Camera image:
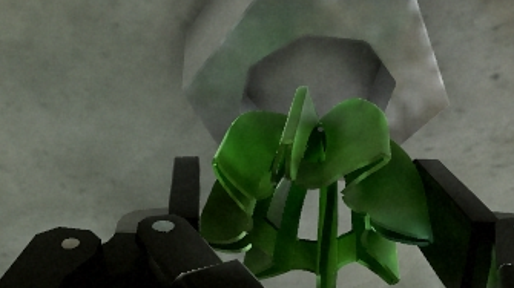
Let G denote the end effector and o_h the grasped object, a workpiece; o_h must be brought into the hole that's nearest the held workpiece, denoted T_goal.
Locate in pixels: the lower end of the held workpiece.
[320, 129]
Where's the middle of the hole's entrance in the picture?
[315, 99]
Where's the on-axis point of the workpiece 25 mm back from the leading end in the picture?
[313, 176]
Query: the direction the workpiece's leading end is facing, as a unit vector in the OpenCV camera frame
[0.27, -0.53, 0.80]
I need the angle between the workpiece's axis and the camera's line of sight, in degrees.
34
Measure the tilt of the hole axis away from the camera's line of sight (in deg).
39
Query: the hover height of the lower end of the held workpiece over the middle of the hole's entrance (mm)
13
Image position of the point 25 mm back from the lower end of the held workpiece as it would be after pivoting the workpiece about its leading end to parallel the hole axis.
[332, 185]
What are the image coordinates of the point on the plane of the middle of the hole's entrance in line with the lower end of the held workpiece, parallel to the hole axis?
[315, 104]
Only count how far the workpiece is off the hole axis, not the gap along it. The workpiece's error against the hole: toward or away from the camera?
Away
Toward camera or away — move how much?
2 mm toward the camera.
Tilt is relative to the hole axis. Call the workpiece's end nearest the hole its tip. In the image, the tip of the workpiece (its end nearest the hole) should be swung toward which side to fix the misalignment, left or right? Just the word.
left
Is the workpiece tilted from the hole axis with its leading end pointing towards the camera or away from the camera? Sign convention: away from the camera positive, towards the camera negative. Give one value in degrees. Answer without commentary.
+10
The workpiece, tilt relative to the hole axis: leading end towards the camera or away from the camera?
away
